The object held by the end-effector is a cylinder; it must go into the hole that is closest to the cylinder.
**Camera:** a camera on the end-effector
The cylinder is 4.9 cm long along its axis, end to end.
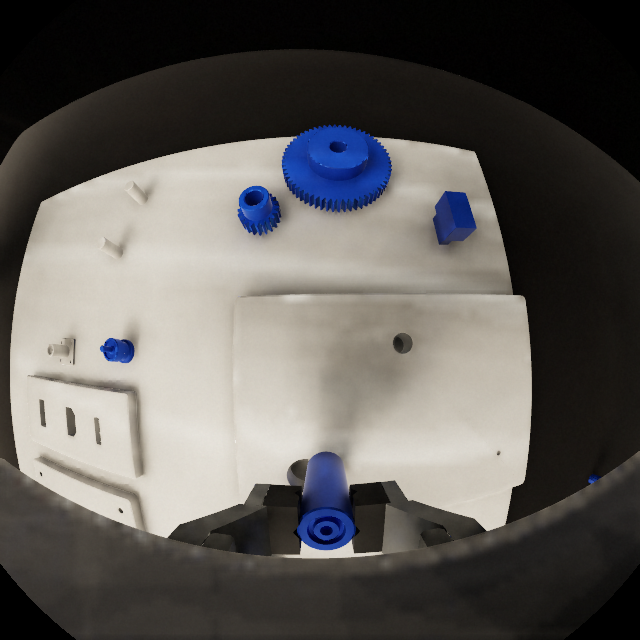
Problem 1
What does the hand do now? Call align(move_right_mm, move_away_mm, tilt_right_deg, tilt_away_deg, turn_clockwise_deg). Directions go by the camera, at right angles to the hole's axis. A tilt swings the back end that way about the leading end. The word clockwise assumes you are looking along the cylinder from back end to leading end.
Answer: align(-8.4, 4.8, 1, -1, 0)

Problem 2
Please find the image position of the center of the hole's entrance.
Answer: (306, 476)

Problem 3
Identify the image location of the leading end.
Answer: (325, 467)

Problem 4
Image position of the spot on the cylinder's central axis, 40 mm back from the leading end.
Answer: (326, 514)

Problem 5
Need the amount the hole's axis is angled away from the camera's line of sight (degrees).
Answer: 23°

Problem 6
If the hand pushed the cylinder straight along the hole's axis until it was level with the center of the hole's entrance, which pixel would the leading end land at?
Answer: (325, 467)

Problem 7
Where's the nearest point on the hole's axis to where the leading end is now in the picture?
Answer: (305, 476)

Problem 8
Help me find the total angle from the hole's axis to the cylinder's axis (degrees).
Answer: 1°
